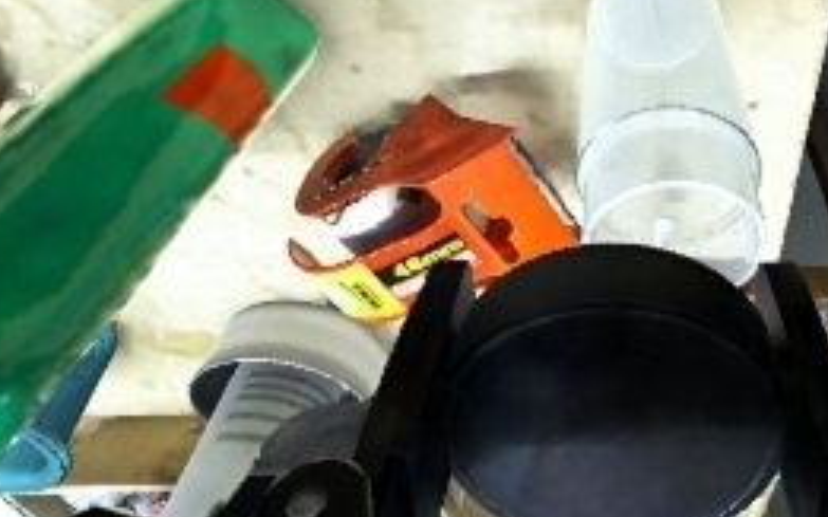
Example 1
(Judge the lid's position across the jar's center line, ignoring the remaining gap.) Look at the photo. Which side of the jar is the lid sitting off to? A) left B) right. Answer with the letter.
A
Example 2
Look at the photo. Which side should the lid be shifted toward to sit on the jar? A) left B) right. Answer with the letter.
B
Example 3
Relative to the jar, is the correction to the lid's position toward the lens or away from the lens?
Away from the lens
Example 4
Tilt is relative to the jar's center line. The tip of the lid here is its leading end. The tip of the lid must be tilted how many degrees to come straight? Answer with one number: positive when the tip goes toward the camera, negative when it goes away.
+11°
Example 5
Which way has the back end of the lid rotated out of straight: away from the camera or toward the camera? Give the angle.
Toward the camera, 11°
